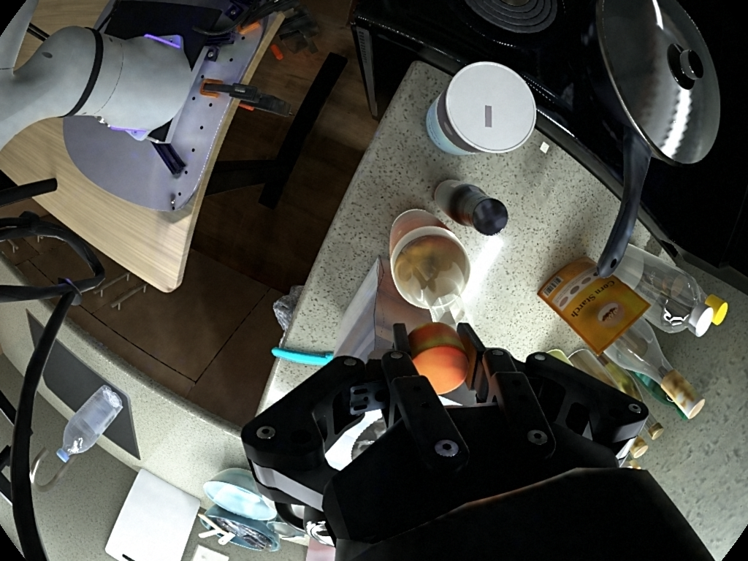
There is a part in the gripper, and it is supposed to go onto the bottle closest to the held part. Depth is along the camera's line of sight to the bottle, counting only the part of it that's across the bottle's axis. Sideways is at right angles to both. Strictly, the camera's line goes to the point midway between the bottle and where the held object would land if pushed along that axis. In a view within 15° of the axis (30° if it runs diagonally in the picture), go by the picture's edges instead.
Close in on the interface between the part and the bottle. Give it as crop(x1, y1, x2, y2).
crop(340, 260, 510, 430)
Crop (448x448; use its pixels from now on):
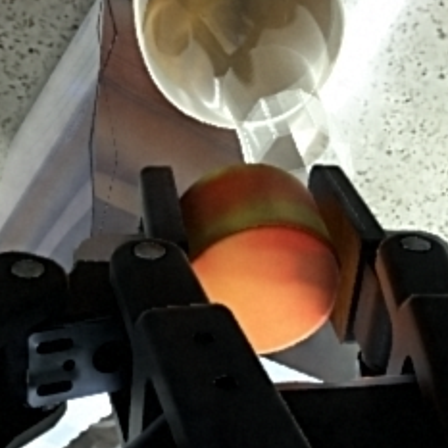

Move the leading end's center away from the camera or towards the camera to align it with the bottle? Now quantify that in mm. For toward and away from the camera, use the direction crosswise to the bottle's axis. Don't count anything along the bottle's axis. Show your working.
Leading end at (242, 225), bottle at (302, 171)
Gap along the axis ≈ 23.0 mm
Pushed straight on, it lands at (229, 169)
Its miss has a component of 25.3 px towards the camera
Scale that way ≈ 3.69 px/mm
Offset = 25.3 / 3.69 = 6.9 mm
Answer: 6.9 mm away

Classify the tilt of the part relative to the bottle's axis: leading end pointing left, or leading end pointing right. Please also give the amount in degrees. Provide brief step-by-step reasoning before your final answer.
Leading end at (242, 225)
20 mm back along its center line: (258, 286)
If it were straight, that would be at (256, 284)
The difference has a component of 0.7 px right
At about 5.45 px/mm, that's 0.7 / 5.45 = 0.1 mm
Its back end leans asin(0.1 / 20) = 0° that way
Answer: 0°
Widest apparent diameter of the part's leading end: 150 px
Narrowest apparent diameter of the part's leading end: 120 px
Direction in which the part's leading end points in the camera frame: [0.02, -0.38, 0.92]
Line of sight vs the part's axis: 36°
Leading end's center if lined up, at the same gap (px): (324, 226)
